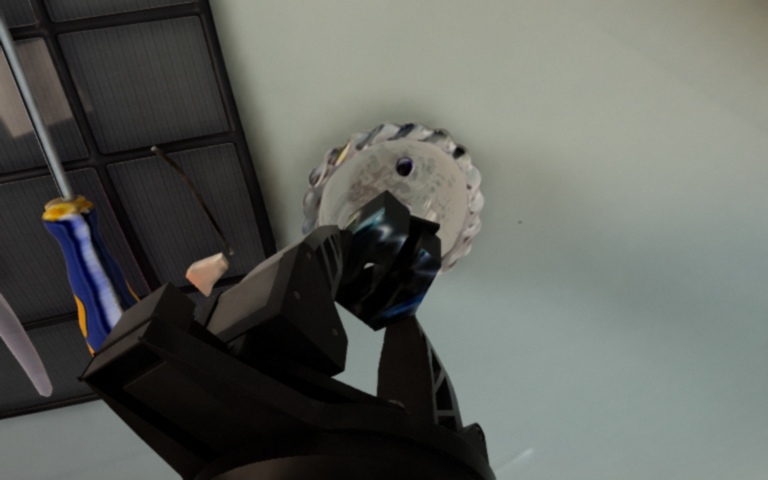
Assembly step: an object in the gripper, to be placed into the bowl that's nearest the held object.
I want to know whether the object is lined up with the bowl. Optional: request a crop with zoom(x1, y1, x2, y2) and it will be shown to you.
zoom(240, 30, 540, 330)
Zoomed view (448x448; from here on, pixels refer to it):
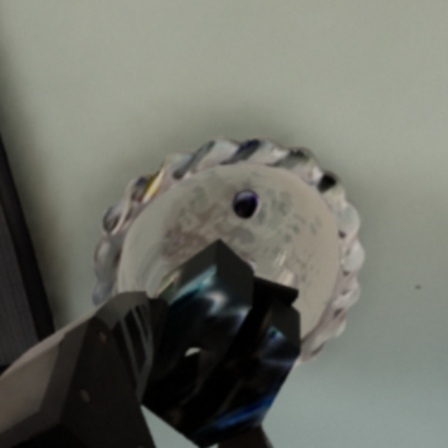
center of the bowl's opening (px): [232, 277]
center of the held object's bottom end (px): [215, 332]
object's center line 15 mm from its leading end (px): [210, 365]
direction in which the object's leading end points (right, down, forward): [0.09, -0.57, 0.82]
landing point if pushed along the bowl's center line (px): [201, 292]
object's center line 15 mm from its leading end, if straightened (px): [223, 358]
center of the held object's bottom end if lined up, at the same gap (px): [249, 315]
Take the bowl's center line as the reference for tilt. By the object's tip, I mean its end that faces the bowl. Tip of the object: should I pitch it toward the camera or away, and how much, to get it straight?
Away, 3.6°
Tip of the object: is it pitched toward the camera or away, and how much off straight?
Toward, 3.6°
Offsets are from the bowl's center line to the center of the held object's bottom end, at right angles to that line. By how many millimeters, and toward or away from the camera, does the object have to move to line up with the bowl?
1.1 mm toward the camera.
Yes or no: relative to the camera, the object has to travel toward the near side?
Yes
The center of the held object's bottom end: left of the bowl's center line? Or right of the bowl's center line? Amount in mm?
left, 11.1 mm
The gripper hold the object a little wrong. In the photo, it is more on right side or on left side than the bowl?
Left side
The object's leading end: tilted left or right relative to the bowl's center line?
right
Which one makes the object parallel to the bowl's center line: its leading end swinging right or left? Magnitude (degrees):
left, 16.2°
